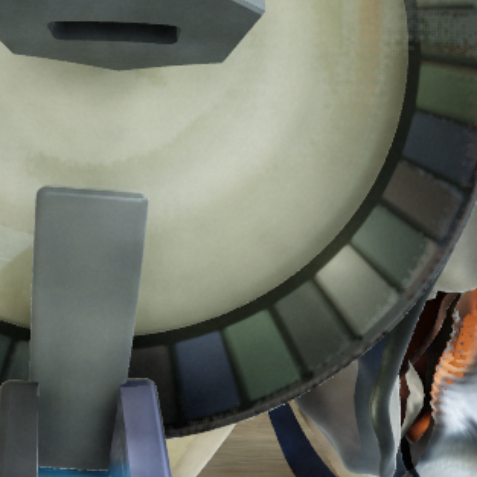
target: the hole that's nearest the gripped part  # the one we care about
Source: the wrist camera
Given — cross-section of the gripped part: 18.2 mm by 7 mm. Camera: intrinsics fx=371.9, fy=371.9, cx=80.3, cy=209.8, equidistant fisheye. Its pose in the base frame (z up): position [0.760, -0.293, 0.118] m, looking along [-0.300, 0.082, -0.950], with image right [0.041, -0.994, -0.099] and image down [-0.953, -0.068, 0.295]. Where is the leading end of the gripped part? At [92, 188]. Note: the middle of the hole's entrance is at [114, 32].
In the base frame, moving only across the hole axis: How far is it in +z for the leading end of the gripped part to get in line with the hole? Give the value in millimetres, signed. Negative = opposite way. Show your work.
Move right ≈ 1.9 mm, along [-0.01, -1.00, -0.04]
Move away from the camera ≈ -8.4 mm, along [-0.20, 0.04, -0.98]
z: 1.9 × -0.04 + -8.4 × -0.98 = 8.2 mm
=> 8.2
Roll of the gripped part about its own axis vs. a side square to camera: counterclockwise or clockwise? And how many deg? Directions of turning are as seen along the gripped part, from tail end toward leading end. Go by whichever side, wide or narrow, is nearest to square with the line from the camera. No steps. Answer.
Clockwise, 2 deg
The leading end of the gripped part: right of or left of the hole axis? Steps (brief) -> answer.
Leading end at [92, 188], hole at [114, 32]
Gap along the axis ≈ 23.6 mm
Pushed straight in, it lands at [101, 49]
Its miss has a component of 12.2 px left
Scale that way ≈ 6.39 px/mm
Offset = 12.2 / 6.39 = 1.9 mm
=> Left
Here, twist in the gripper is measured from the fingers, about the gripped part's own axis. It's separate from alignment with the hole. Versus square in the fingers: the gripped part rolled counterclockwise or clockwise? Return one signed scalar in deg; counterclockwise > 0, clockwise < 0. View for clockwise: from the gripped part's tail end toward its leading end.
5
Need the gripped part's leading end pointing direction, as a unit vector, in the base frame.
[0.99, -0.01, -0.15]
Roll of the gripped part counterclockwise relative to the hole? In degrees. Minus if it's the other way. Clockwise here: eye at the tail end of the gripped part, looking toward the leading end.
-7
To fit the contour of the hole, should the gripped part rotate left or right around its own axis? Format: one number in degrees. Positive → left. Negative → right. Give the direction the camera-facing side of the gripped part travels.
7
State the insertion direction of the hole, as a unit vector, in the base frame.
[0.98, 0.00, -0.20]
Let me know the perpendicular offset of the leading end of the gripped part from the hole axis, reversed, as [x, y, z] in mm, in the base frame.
[1.6, -2.2, 8.1]
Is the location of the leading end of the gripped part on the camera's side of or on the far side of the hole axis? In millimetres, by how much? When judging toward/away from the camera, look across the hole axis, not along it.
Far side, 8.4 mm
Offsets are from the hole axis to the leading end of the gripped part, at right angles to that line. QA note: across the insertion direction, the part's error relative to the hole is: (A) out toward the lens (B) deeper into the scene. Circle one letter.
B
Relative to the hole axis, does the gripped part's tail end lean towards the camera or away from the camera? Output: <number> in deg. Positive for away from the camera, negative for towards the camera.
3
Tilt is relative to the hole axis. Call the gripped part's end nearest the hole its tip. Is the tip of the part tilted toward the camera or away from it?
toward
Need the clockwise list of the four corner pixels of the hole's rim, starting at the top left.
[44, 21], [182, 26], [175, 45], [55, 40]
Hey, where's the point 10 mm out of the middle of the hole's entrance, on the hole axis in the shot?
[110, 97]
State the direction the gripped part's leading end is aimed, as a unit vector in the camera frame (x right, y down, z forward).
[0.07, -0.98, -0.16]
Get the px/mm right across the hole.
6.9
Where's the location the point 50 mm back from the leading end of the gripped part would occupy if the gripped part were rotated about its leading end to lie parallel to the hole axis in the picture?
[75, 436]
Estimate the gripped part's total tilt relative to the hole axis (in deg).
3 deg
